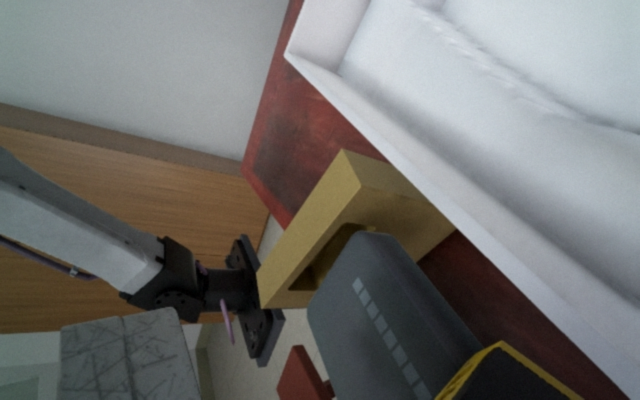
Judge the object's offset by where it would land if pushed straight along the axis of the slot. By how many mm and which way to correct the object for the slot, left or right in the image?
6 mm left
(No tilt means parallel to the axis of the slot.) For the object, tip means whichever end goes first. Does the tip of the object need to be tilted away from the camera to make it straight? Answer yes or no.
no
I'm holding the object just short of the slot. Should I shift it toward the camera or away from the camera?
I should shift it away from the camera.
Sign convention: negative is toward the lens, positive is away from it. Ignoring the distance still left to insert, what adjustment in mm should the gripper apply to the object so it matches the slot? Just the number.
3
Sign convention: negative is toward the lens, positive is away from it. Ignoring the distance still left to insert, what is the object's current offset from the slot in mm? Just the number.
-3
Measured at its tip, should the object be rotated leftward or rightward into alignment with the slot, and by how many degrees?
Rightward, 8°
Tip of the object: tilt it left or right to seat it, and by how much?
Right by 8°
